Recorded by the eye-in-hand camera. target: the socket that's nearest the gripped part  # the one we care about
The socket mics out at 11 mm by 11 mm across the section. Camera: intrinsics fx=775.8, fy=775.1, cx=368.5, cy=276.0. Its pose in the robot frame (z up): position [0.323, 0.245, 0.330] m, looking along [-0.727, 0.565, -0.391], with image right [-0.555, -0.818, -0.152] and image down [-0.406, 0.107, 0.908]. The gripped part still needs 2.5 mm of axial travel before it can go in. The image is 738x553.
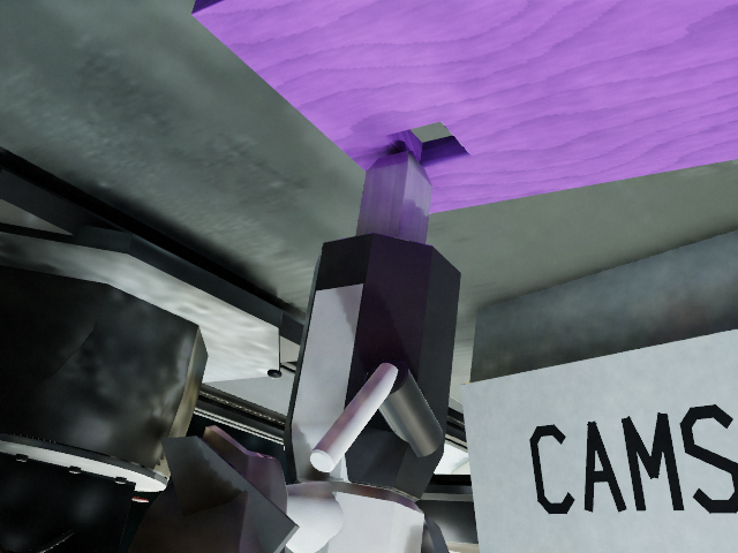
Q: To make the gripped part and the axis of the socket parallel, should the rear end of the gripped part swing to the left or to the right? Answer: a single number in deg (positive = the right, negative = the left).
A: -1

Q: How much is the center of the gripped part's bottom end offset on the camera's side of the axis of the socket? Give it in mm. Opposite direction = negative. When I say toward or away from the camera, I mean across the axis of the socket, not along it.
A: -4

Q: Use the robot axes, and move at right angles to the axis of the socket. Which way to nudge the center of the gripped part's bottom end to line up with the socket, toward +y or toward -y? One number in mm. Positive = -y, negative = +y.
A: 6

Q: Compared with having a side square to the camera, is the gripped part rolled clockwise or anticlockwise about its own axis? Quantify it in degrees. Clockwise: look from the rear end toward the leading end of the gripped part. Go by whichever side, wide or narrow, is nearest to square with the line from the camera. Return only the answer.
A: anticlockwise, 36°

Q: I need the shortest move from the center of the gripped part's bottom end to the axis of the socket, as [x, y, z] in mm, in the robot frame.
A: [0.1, -6.1, 0.0]

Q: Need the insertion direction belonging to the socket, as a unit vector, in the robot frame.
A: [0.00, 0.00, -1.00]

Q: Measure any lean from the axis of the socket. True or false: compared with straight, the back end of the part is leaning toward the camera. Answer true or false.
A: true

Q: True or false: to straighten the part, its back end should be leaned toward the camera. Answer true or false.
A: false

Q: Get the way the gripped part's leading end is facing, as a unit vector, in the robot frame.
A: [-0.03, 0.04, -1.00]

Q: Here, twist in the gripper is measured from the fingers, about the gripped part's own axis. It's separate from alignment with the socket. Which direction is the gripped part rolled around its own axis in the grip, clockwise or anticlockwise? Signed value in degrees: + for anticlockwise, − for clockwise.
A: -1

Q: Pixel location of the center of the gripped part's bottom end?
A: (401, 163)

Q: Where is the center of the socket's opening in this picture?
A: (429, 146)

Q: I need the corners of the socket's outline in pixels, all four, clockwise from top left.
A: (388, 136), (440, 123), (468, 155), (418, 166)

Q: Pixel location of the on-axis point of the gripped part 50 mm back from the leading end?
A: (367, 401)

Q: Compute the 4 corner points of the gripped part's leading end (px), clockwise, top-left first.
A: (374, 156), (408, 147), (429, 169), (395, 177)

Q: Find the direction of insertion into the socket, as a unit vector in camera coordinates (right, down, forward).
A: [0.15, -0.91, 0.39]

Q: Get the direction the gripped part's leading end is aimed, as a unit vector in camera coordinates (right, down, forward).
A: [0.14, -0.89, 0.43]

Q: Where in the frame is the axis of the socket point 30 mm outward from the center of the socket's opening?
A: (409, 283)

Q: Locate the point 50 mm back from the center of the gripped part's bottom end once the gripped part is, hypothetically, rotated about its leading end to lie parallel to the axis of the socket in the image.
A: (363, 403)

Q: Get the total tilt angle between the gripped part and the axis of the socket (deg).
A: 3°
